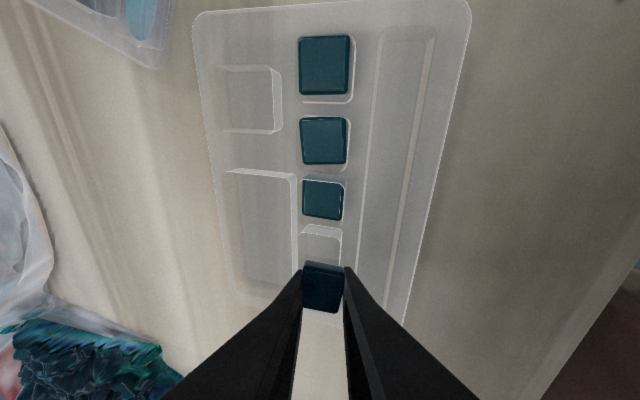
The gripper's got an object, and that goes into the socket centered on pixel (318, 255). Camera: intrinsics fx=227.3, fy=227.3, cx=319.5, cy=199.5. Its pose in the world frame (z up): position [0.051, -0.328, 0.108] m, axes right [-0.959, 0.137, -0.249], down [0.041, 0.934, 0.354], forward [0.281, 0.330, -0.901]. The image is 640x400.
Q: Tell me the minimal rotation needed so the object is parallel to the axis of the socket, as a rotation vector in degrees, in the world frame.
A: [-12, 15, 0]
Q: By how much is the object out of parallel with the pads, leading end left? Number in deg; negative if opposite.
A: 1
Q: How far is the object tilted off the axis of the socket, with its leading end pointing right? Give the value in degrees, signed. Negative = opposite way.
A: -9
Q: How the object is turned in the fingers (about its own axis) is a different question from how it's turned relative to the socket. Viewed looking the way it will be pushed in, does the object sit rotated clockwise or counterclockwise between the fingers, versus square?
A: clockwise
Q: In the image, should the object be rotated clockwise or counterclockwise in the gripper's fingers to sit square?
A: counterclockwise
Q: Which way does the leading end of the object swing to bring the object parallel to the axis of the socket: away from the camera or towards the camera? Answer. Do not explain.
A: towards
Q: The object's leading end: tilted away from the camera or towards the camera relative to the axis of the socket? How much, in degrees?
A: 17° away
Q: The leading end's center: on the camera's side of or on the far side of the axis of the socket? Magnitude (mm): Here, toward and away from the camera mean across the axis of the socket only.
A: 8 mm to the far side
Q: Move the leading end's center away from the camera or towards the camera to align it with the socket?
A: towards
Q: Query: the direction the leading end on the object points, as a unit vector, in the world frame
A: [0.26, 0.20, -0.94]
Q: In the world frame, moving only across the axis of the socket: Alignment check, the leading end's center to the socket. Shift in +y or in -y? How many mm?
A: 10 mm -y
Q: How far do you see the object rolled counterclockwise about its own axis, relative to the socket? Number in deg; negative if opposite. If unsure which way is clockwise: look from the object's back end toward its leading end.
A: -8
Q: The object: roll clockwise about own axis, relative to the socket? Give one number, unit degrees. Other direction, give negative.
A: 8
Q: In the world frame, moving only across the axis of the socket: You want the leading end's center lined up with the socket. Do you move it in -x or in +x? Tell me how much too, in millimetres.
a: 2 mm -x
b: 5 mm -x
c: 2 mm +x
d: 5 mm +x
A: c
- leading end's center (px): [320, 281]
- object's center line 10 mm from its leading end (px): [320, 291]
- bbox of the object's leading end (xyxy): [296, 257, 345, 303]
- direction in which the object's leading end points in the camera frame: [0.01, -0.14, 0.99]
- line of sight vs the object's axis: 28°
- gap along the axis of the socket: 7 mm
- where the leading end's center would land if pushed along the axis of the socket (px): [324, 271]
